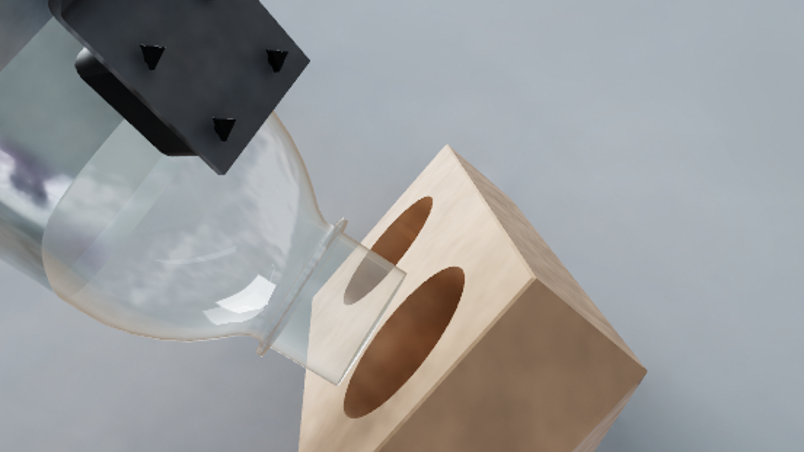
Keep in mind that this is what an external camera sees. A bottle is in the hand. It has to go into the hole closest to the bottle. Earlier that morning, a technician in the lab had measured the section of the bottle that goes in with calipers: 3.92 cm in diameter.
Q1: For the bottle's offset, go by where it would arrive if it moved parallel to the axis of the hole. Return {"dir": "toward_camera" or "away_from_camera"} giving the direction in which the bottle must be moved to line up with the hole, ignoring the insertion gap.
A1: {"dir": "toward_camera"}
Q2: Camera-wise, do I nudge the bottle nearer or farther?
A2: nearer
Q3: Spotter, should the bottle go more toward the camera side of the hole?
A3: Yes
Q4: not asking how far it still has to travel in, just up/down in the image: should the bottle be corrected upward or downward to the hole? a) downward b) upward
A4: b
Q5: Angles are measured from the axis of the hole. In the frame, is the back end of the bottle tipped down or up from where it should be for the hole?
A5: down
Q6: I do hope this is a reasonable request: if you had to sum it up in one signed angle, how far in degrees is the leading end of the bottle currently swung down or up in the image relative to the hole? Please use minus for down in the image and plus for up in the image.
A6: +5.8°
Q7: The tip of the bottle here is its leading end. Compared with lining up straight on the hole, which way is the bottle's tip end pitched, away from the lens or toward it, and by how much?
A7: Toward the lens, 13.2°
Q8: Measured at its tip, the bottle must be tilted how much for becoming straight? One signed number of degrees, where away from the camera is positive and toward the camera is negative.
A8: +13.2°
